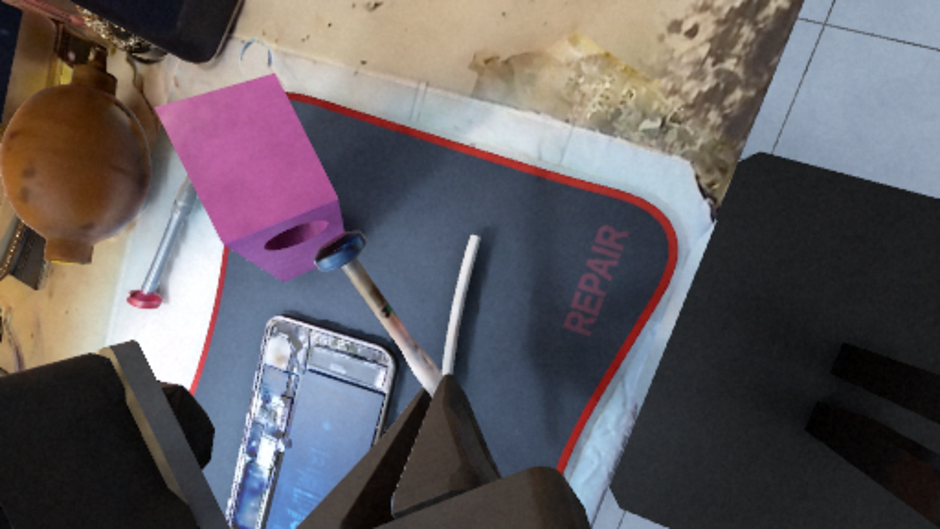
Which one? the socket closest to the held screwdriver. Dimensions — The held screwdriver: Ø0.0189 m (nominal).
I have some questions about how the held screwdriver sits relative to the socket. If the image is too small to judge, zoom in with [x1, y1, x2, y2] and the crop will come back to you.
[130, 110, 470, 450]
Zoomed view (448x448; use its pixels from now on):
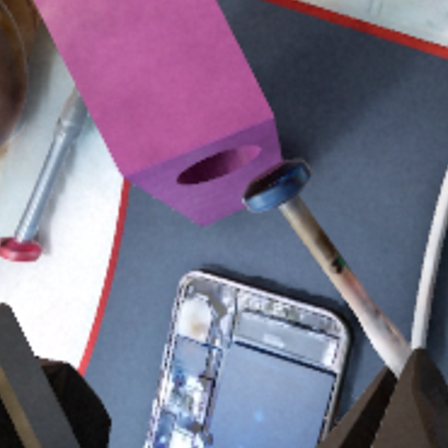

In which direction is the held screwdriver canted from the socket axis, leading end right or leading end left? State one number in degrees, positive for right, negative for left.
-8.8

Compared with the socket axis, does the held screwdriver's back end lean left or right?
Right
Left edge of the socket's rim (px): (177, 183)

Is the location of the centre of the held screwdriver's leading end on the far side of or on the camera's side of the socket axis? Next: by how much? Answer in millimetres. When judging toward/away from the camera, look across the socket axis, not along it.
Can't tell exactly from this view: somewhere between 6.0 mm to the camera's side and 4.0 mm to the far side. A closer look or another angle would help.
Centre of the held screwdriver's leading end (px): (267, 171)

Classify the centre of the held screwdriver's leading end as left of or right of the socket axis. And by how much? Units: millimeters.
10.1 mm right

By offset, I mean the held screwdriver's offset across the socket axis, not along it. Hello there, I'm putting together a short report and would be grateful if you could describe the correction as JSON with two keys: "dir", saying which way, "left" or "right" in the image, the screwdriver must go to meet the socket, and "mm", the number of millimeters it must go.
{"dir": "left", "mm": 10.1}
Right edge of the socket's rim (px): (260, 148)
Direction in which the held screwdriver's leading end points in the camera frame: [-0.47, -0.82, -0.33]
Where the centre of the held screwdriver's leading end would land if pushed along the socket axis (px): (255, 146)
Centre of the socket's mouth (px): (219, 165)

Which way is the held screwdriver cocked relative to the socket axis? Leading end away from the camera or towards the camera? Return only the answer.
Towards

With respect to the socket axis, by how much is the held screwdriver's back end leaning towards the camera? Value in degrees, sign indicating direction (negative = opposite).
-19.4
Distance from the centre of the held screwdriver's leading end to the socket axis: 10.7 mm
